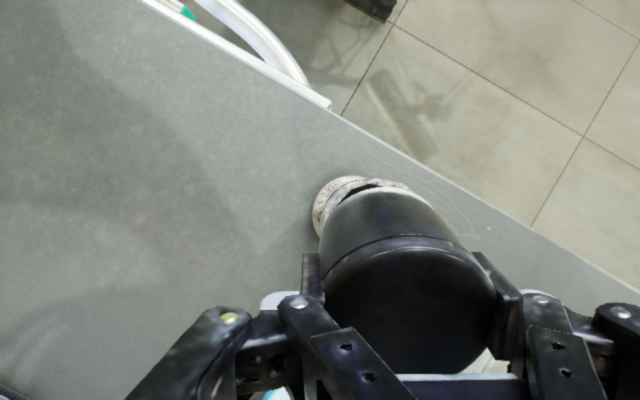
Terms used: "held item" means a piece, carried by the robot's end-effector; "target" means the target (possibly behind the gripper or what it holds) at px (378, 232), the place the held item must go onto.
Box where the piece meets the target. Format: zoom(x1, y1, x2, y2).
zoom(230, 120, 510, 400)
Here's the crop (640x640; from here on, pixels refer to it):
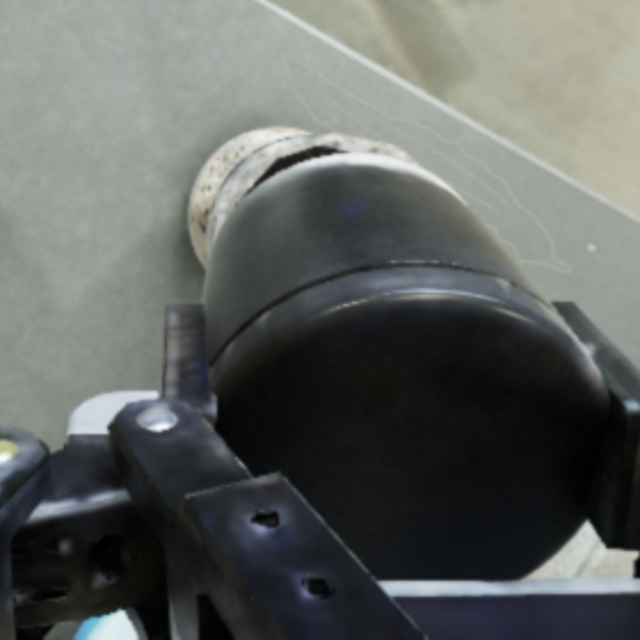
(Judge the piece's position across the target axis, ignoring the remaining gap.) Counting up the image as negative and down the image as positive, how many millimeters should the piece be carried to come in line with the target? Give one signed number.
-1.7 mm
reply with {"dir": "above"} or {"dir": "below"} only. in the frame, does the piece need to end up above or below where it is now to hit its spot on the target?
{"dir": "above"}
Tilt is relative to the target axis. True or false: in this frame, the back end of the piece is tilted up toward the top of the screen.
False
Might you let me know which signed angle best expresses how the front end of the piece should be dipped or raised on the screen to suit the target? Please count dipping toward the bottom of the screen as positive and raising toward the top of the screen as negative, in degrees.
+26°
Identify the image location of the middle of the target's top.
(340, 257)
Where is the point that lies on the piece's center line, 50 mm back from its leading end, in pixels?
(396, 469)
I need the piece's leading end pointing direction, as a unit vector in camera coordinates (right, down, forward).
[-0.02, -0.45, 0.89]
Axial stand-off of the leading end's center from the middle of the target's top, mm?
Can't tell exactly from nearly end-on: probably 5 to 26 mm. A look from the side would settle it.
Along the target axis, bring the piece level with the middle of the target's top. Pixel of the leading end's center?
(332, 266)
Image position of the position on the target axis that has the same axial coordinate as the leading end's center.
(353, 266)
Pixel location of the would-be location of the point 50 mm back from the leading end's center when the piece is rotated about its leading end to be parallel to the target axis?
(399, 319)
